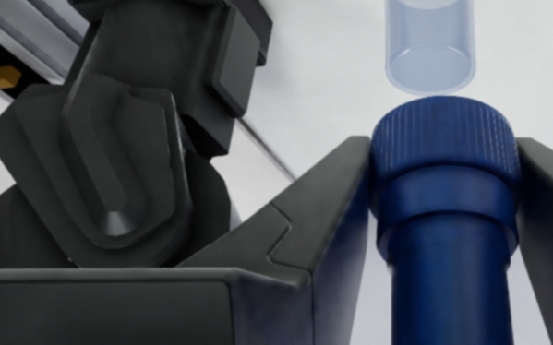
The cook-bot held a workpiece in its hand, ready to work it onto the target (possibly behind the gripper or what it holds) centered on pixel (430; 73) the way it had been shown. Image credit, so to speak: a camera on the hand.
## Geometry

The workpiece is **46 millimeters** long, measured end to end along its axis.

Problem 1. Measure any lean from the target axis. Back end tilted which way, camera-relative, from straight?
Toward the camera.
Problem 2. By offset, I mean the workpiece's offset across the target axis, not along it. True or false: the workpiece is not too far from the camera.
True
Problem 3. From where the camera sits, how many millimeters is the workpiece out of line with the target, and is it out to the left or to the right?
1.9 mm, to the right
